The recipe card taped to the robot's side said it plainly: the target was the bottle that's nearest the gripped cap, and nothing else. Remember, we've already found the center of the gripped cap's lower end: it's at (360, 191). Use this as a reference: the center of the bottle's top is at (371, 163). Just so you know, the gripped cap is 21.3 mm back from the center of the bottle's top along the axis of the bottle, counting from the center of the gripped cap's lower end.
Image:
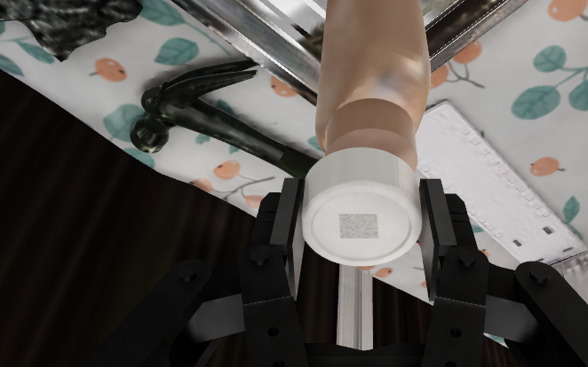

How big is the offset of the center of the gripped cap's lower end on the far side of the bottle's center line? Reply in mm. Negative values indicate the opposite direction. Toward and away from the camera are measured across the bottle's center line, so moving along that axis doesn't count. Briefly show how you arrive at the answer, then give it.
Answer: Leading end at (360, 191), bottle at (371, 163)
Gap along the axis ≈ 21.3 mm
Pushed straight on, it lands at (361, 149)
Its miss has a component of 13.5 px closer to the camera
Scale that way ≈ 1.81 px/mm
Offset = 13.5 / 1.81 = 7.5 mm
Answer: -7.5
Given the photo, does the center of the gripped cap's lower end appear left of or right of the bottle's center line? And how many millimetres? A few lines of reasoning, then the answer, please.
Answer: Leading end at (360, 191), bottle at (371, 163)
Gap along the axis ≈ 21.3 mm
Pushed straight on, it lands at (361, 149)
Its miss has a component of 10.1 px left
Scale that way ≈ 2.56 px/mm
Offset = 10.1 / 2.56 = 3.9 mm
Answer: 3.9 mm left
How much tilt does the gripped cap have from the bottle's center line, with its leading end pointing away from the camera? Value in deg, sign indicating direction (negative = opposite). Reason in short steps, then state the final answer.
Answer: Leading end at (360, 191)
10 mm back along its center line: (361, 211)
If it were straight, that would be at (360, 213)
The difference has a component of 1.5 px closer to the camera
At about 1.87 px/mm, that's 1.5 / 1.87 = 0.8 mm
Its back end leans asin(0.8 / 10) = 5° that way, so its leading end points farther from the camera
Answer: 5
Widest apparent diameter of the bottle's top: 92 px
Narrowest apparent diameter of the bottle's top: 65 px
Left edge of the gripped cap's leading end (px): (303, 191)
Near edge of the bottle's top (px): (371, 128)
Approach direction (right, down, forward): [0.01, -0.66, 0.75]
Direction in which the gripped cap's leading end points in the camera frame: [0.00, -0.60, 0.80]
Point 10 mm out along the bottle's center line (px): (371, 181)
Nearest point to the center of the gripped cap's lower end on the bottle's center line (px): (371, 204)
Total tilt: 5°
